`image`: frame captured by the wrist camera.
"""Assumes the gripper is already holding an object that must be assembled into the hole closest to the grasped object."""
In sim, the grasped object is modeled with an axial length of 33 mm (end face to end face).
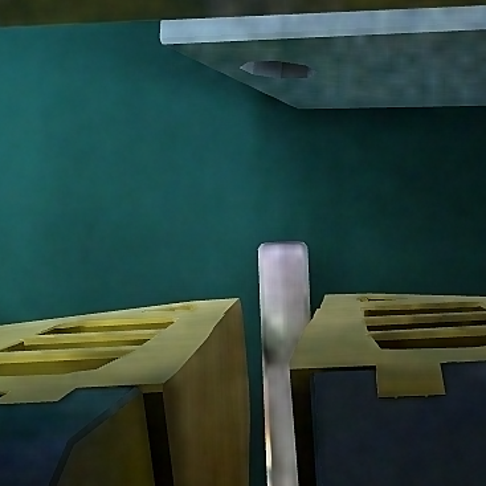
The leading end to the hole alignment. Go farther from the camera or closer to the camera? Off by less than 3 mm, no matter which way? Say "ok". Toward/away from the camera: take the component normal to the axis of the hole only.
ok

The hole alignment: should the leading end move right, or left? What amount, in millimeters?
Left, 1.7 mm

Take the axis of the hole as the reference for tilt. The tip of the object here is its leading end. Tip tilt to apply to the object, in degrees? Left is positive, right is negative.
-6°

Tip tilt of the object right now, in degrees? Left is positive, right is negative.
+6°

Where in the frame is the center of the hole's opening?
[278, 70]

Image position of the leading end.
[282, 243]

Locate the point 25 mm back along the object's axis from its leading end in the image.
[291, 466]

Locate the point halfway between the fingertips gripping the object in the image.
[286, 336]

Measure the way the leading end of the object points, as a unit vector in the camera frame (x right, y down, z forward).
[-0.04, -1.00, 0.06]

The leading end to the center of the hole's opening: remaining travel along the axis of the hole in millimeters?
19.2 mm

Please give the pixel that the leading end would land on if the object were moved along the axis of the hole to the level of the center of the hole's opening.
[293, 74]
